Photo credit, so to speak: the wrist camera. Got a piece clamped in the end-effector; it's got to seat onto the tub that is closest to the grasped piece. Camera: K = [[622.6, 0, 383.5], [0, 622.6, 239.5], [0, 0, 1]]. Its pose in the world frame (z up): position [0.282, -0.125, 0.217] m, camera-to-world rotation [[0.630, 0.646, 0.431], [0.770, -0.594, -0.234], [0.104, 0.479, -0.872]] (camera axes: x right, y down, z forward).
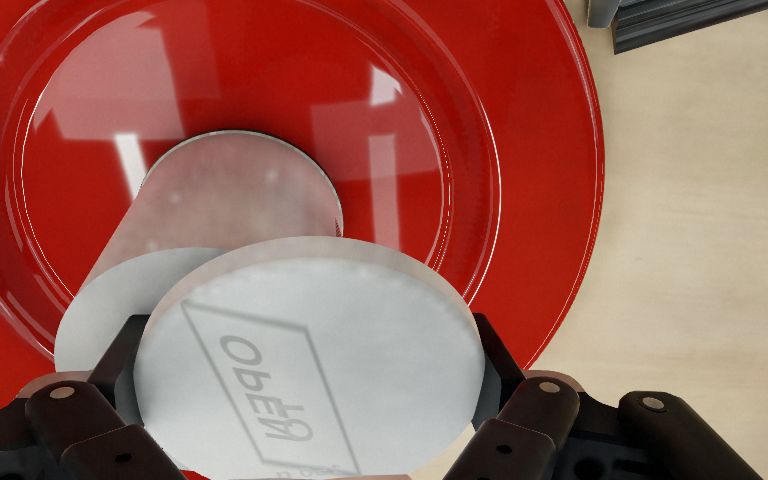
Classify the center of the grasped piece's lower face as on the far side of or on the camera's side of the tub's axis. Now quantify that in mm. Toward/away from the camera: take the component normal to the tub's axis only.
12 mm to the camera's side
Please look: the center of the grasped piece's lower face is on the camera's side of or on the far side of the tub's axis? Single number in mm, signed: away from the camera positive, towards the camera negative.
-12
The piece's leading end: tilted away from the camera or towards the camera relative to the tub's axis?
Towards
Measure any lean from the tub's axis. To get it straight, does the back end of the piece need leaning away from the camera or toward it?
Toward the camera
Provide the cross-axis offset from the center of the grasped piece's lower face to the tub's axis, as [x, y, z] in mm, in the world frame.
[-11.6, -26.0, 0.0]
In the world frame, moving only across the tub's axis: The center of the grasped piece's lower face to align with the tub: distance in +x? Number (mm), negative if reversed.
-12
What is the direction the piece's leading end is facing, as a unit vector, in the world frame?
[-0.09, 0.08, -0.99]
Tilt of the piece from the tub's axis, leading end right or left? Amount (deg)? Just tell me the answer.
1° left
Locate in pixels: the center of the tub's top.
[208, 372]
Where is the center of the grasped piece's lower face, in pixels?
[315, 370]
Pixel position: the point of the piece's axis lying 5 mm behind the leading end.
[315, 387]
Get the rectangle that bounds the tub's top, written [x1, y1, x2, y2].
[52, 247, 352, 472]
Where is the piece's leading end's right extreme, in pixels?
[474, 379]
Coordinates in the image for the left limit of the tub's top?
[53, 362]
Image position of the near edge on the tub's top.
[215, 246]
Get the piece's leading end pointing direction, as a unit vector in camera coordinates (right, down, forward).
[-0.10, -0.58, 0.81]
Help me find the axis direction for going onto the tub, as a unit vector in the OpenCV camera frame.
[-0.10, -0.48, 0.87]
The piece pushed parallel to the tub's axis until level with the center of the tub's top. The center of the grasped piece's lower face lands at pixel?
[314, 341]
